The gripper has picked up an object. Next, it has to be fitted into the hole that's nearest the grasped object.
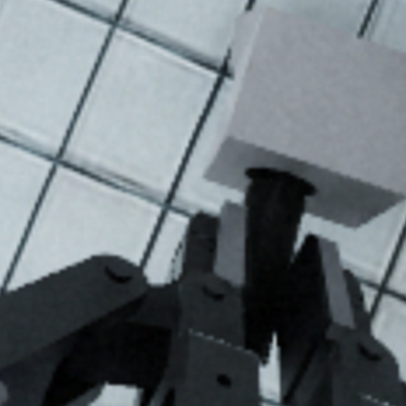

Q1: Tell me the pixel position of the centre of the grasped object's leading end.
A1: x=276, y=195

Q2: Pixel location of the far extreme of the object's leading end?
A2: x=272, y=209

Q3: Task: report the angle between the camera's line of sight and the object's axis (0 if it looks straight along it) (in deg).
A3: 62°

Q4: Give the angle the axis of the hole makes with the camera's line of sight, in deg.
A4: 73°

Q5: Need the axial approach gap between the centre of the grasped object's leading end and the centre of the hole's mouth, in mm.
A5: 2 mm

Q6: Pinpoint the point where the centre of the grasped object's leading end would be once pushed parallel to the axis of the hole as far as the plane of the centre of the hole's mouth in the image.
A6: x=278, y=188

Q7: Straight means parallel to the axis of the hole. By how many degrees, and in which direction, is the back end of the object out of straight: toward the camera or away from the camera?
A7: 12°, toward the camera

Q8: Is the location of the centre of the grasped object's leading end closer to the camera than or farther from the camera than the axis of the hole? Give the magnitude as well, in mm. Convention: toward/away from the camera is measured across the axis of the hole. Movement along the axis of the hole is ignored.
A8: Unclear from this view: probably between 2 mm farther and 16 mm farther. A closer look or another angle would help.

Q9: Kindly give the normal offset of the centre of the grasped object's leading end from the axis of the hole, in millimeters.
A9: 6 mm
